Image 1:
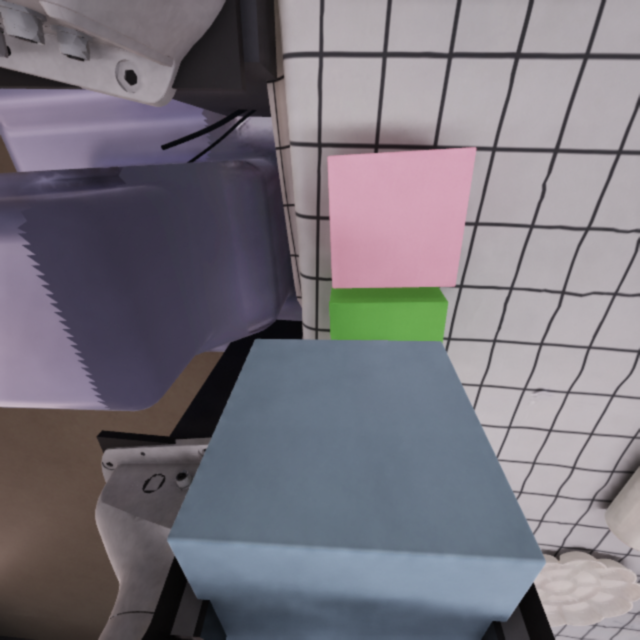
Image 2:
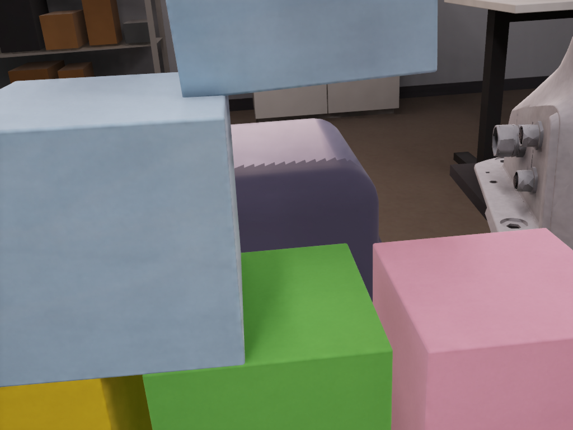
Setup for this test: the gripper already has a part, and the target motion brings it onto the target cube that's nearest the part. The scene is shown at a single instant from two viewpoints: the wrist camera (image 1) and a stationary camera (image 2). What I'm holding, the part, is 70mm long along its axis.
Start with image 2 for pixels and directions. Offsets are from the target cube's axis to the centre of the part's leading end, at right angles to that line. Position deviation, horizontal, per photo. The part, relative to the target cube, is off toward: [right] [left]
Right
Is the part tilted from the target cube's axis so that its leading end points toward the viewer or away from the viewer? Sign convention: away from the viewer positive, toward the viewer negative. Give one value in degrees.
2
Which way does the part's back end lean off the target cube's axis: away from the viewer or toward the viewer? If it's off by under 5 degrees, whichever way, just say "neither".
neither
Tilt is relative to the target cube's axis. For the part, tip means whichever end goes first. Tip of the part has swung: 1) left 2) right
2
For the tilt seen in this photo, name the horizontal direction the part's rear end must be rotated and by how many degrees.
Right, 2°
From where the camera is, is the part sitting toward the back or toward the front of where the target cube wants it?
back
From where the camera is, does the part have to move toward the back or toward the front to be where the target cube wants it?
front
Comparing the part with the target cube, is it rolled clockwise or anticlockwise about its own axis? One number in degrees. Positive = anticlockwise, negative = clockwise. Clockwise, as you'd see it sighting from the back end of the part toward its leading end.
-2
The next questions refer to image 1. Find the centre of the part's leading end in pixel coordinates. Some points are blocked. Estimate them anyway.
[345, 407]
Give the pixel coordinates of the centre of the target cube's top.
[386, 332]
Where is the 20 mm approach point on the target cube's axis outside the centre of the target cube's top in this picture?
[389, 350]
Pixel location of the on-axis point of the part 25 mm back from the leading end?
[345, 458]
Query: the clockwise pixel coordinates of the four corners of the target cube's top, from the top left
[328, 302], [449, 301], [441, 360], [330, 360]
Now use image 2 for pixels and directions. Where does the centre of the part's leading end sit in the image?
[300, 64]
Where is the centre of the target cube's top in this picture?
[306, 292]
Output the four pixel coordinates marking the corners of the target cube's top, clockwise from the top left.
[241, 251], [348, 241], [395, 350], [246, 365]
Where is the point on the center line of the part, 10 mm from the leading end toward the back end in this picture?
[297, 32]
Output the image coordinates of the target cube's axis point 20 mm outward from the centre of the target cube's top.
[303, 238]
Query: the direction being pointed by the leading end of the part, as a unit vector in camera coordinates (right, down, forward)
[0.10, 0.90, 0.42]
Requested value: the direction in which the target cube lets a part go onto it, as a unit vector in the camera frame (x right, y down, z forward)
[0.06, 0.92, 0.39]
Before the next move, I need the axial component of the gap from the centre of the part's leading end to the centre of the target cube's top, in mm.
71.2
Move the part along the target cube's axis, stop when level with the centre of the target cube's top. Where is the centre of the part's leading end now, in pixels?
[309, 258]
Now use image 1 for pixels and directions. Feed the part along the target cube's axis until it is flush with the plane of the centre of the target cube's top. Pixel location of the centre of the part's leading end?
[347, 327]
